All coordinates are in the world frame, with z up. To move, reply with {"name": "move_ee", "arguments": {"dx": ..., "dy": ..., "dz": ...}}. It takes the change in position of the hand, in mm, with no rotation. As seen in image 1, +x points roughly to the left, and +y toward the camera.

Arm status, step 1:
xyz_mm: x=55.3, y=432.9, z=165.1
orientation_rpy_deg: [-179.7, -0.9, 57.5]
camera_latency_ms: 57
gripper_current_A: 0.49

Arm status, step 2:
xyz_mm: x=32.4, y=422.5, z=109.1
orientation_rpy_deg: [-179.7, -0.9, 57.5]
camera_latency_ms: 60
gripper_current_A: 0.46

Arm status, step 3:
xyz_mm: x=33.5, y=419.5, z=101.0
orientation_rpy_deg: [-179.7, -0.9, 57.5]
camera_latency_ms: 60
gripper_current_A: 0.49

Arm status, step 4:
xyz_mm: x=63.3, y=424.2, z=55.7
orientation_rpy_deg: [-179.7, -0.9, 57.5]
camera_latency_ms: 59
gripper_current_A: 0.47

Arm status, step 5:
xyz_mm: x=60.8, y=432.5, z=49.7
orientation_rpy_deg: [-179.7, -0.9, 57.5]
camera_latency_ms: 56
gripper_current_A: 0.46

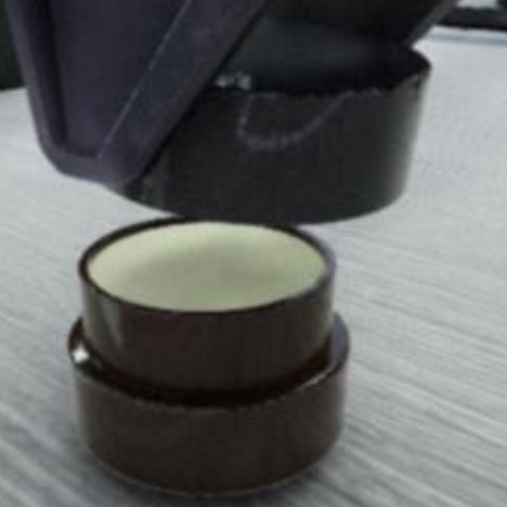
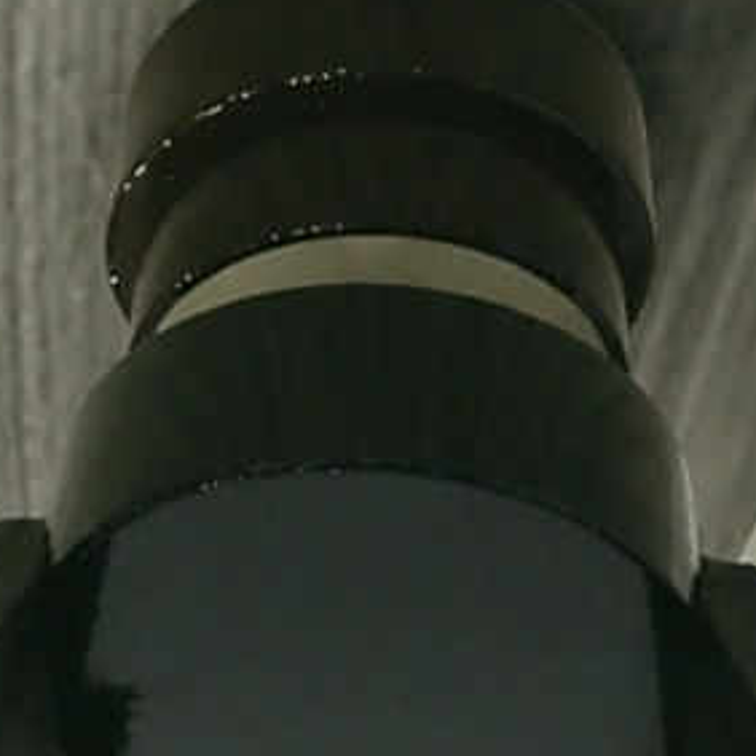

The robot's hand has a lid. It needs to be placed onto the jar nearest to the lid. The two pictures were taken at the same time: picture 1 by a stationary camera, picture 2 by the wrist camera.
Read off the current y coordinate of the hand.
432.5
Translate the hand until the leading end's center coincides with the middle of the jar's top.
{"name": "move_ee", "arguments": {"dx": 6.0, "dy": -3.6, "dz": -16.1}}
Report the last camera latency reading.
56 ms
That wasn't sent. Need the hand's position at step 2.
x=32.4, y=422.5, z=109.1
